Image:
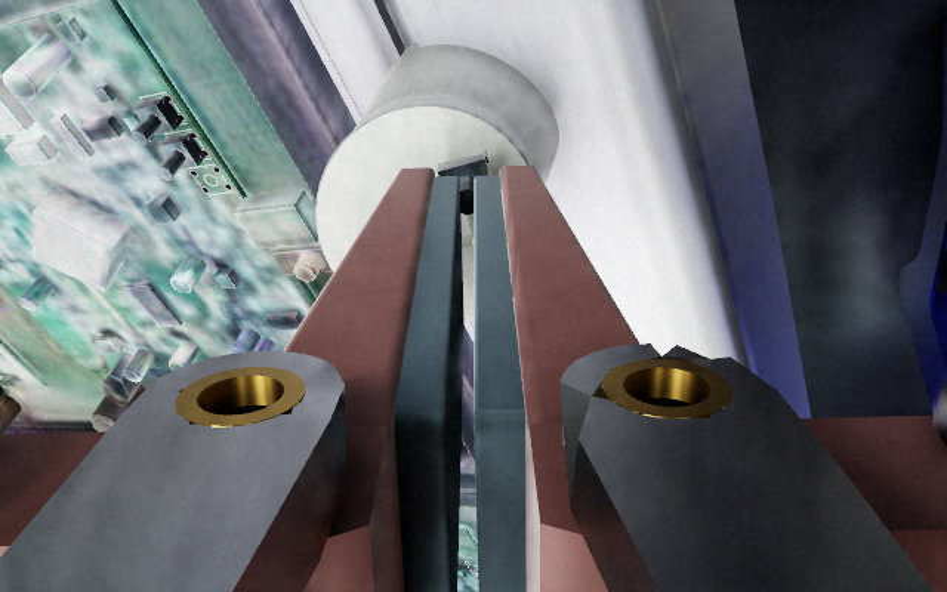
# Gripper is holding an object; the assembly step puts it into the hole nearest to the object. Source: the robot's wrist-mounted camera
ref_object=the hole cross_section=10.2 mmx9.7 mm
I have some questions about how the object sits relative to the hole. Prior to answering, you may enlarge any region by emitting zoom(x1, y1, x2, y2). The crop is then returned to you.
zoom(350, 30, 630, 310)
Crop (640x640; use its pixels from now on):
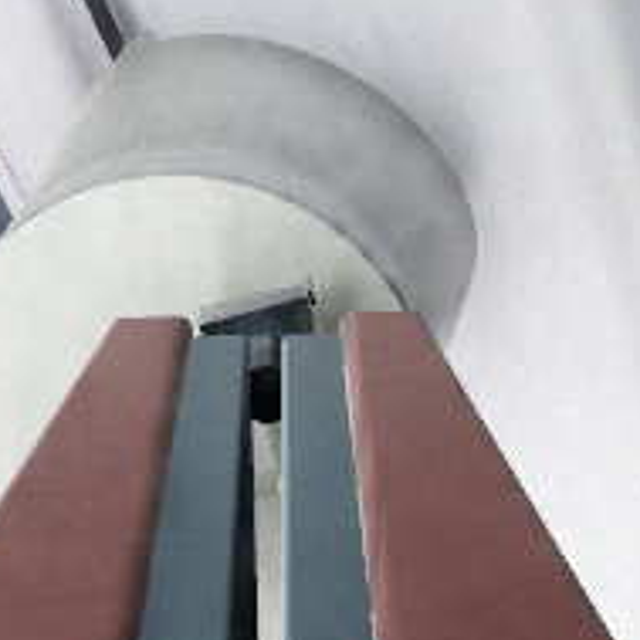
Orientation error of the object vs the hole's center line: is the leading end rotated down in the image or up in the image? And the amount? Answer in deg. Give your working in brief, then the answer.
Leading end at [268, 334]
10 mm back along its center line: [267, 390]
If it were straight, that would be at [264, 371]
The difference has a component of 19.3 px down in the image
At about 18.99 px/mm, that's 19.3 / 18.99 = 1.0 mm
Its rear end leans asin(1.0 / 10) = 6° that way, so its leading end points up in the image
Answer: up, 6°
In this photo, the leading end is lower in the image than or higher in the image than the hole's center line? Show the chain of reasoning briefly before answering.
Leading end at [268, 334], hole at [178, 436]
Gap along the axis ≈ 1.9 mm
Pushed straight in, it lands at [268, 328]
Its miss has a component of 107.7 px up in the image
Scale that way ≈ 17.04 px/mm
Offset = 107.7 / 17.04 = 6.3 mm
Answer: higher
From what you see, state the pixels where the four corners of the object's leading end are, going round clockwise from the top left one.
[199, 306], [311, 275], [336, 363], [226, 393]
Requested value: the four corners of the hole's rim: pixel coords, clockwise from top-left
[71, 377], [241, 335], [283, 493], [117, 533]
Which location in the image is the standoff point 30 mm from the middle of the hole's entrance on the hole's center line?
[135, 597]
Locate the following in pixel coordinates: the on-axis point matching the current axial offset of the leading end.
[176, 443]
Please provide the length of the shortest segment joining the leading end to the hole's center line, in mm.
8.2 mm
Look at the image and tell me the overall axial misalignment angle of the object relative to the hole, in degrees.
6°
